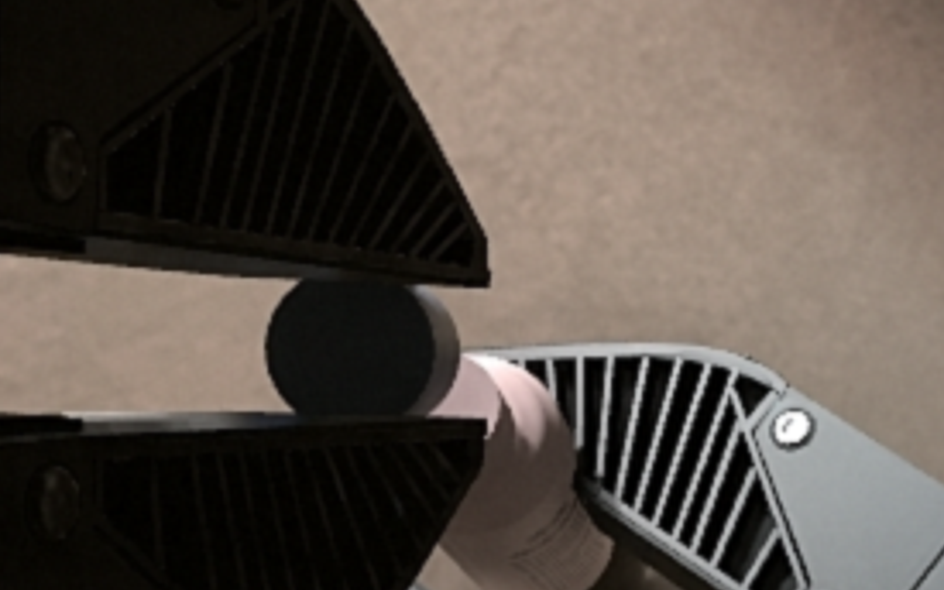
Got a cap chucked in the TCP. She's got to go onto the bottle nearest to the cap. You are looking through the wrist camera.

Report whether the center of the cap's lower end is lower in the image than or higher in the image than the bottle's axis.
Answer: higher
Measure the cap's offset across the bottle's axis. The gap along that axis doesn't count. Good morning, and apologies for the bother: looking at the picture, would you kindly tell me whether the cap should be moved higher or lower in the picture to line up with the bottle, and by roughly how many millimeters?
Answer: Lower, by 2 mm
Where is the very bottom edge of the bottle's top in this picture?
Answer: (440, 460)
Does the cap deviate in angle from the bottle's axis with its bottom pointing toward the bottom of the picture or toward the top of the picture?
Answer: up
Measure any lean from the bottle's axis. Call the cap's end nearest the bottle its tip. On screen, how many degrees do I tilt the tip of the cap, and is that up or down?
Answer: 14.8°, down
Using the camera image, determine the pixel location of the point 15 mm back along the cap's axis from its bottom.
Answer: (347, 349)
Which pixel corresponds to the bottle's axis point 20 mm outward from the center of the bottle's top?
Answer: (405, 353)
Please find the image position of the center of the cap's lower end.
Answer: (383, 352)
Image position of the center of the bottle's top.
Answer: (444, 406)
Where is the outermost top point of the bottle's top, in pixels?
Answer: (447, 352)
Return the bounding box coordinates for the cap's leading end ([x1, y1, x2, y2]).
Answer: [304, 275, 462, 429]
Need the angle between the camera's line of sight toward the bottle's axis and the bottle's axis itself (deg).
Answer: 17.8 degrees
